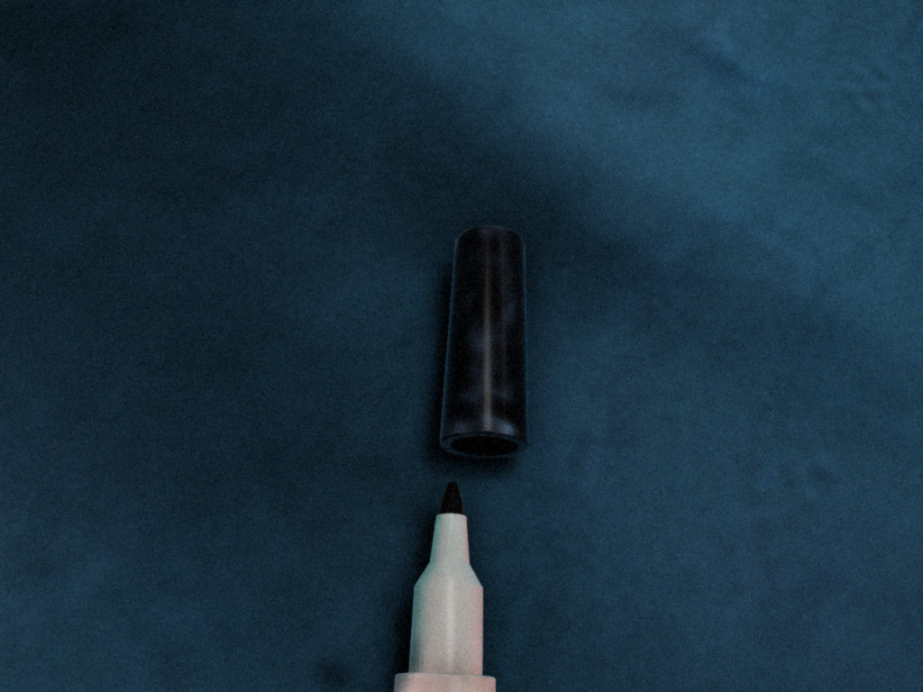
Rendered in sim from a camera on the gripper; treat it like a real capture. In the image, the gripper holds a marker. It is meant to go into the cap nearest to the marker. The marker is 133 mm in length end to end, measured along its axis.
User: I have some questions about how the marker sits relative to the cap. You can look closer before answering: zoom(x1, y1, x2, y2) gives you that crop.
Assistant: zoom(330, 350, 660, 680)
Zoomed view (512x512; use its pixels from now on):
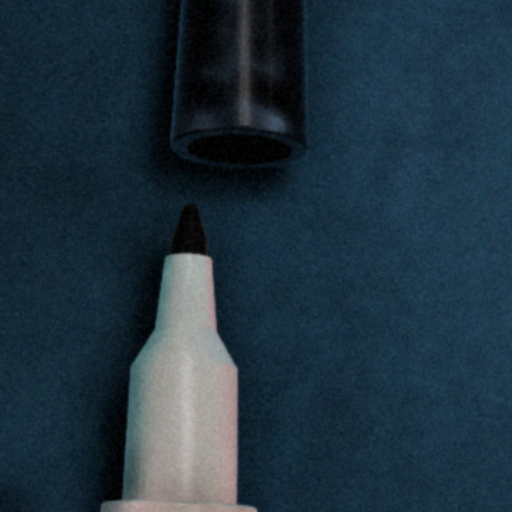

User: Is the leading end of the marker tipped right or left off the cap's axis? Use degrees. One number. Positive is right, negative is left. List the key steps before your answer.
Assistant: Leading end at [190, 206]
20 mm back along its center line: [183, 387]
If it were straight, that would be at [182, 387]
The difference has a component of 1.1 px right
At about 9.28 px/mm, that's 1.1 / 9.28 = 0.1 mm
Its tail end leans asin(0.1 / 20) = 0° that way
Final answer: 0

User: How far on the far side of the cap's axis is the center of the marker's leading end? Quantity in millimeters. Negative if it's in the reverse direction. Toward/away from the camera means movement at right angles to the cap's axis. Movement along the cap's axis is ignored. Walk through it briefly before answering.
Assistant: Leading end at [190, 206], cap at [239, 149]
Gap along the axis ≈ 8.1 mm
Pushed straight in, it lands at [193, 138]
Its miss has a component of 9.9 px to the near side
Scale that way ≈ 2.49 px/mm
Offset = 9.9 / 2.49 = 4.0 mm
Final answer: -4.0

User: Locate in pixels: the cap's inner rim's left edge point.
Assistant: [186, 147]

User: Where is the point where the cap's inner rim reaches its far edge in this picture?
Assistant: [238, 164]

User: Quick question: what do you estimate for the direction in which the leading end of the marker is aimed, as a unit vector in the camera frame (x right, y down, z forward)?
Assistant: [0.03, -0.92, 0.39]
